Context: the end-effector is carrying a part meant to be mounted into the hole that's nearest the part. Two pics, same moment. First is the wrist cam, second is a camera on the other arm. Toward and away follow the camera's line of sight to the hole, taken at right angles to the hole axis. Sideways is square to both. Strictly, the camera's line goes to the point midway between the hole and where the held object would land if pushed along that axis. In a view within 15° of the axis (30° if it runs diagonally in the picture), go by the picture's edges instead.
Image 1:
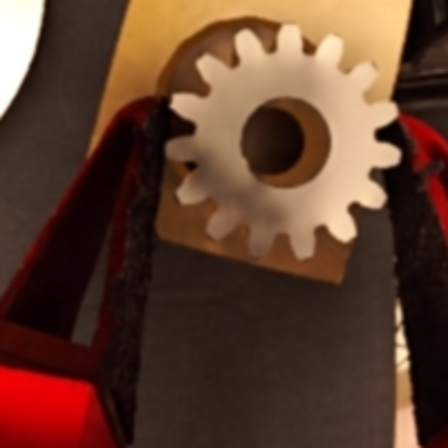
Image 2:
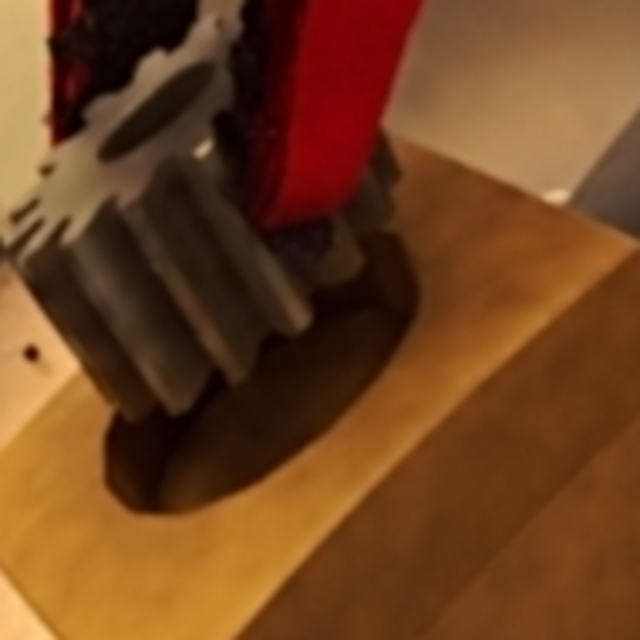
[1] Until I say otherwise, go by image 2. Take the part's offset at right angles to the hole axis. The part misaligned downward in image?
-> No
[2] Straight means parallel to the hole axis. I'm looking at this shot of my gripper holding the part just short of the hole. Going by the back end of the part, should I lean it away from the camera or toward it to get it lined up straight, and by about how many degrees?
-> Toward the camera, 3.4°
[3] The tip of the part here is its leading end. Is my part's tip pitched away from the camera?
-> No.
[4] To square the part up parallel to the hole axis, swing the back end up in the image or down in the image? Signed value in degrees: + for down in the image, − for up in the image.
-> -4.8
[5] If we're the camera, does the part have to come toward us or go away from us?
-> toward us
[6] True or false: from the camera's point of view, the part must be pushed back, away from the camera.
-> False
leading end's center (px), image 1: (270, 141)
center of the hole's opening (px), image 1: (246, 110)
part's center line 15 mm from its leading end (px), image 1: (279, 142)
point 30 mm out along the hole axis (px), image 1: (240, 109)
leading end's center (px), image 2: (249, 277)
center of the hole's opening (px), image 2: (255, 359)
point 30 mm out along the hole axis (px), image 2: (158, 151)
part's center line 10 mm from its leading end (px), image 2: (212, 213)
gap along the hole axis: 5.4 mm
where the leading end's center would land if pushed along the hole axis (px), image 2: (265, 311)
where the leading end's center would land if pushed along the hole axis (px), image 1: (270, 140)
